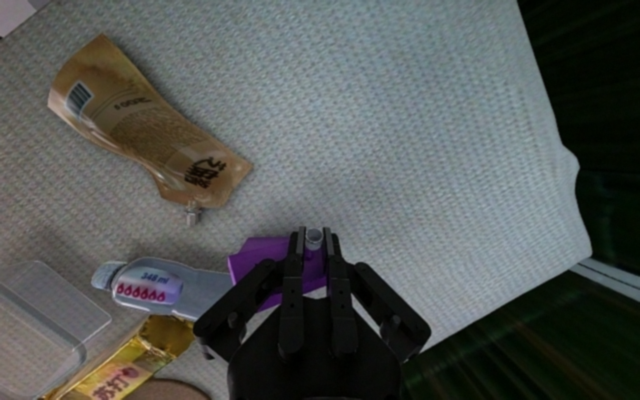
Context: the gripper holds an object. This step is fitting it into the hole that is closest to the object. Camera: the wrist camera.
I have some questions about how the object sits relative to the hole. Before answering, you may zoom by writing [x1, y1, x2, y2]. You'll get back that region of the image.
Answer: [250, 190, 350, 290]
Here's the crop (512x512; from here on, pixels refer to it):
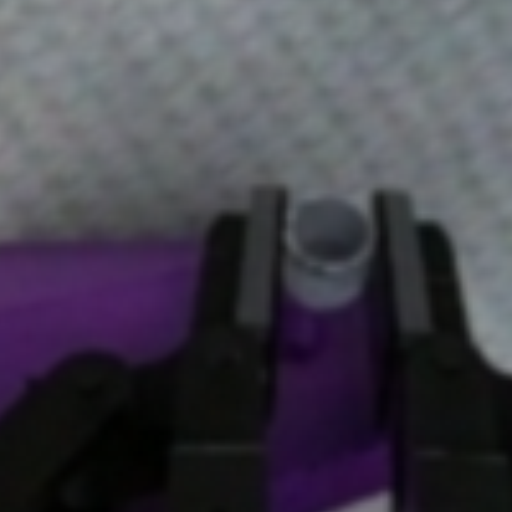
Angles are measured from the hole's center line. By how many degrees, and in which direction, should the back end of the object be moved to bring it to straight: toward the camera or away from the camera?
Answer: 23°, away from the camera
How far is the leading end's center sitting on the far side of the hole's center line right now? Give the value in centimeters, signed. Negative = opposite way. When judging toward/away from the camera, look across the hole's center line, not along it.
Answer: -0.23
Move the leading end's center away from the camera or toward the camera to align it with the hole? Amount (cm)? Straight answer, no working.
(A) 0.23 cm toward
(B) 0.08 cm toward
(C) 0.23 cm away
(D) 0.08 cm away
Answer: C
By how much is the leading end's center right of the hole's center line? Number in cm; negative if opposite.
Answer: 0.50
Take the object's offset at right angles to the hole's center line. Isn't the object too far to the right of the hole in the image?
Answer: Yes
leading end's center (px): (323, 274)
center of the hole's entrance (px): (288, 332)
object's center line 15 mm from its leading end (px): (329, 231)
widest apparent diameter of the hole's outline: 86 px
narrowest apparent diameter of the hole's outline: 58 px
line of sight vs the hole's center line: 49°
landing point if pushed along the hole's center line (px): (312, 344)
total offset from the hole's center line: 0.55 cm
